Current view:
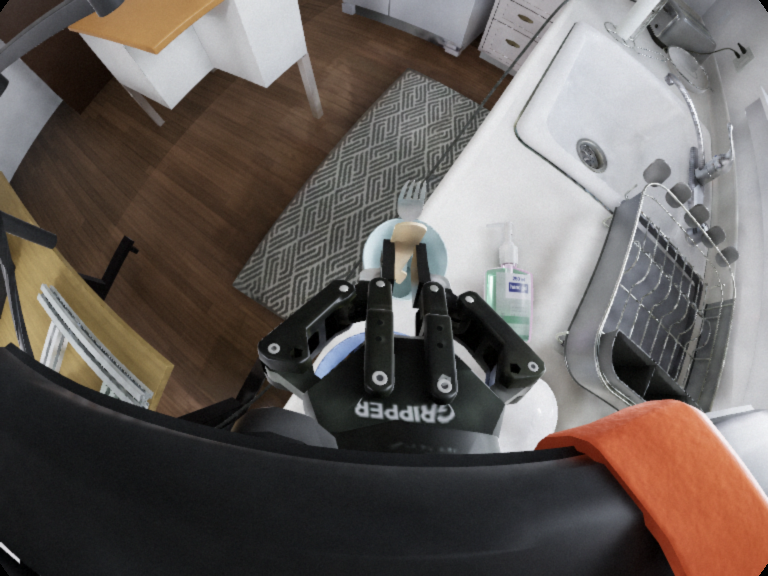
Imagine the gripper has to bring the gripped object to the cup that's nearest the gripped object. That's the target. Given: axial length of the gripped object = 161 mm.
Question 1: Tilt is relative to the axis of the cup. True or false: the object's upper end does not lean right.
false
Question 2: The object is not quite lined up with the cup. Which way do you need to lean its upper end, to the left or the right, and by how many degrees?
To the left, 2°
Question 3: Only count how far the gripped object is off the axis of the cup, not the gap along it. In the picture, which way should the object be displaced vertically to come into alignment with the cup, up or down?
Up
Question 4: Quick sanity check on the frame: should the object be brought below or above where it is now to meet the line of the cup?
Above
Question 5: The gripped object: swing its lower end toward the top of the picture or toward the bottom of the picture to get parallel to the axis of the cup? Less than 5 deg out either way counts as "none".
none
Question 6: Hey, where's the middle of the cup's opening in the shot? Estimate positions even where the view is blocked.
[406, 257]
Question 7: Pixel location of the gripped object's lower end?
[387, 281]
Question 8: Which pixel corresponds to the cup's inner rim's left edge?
[364, 257]
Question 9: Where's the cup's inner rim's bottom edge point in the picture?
[406, 298]
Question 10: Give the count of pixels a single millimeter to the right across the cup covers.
1.0
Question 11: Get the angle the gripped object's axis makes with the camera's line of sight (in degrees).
12 deg
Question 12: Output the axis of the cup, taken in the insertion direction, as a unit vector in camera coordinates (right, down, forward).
[-0.04, 0.16, 0.99]
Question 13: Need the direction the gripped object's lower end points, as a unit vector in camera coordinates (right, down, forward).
[-0.07, 0.17, 0.98]
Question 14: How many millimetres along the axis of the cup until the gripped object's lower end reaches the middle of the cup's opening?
Hard to tell from this far: roughly 0 to 22 mm. A closer look would settle it.
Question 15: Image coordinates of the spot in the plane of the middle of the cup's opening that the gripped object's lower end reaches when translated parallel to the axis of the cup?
[387, 282]
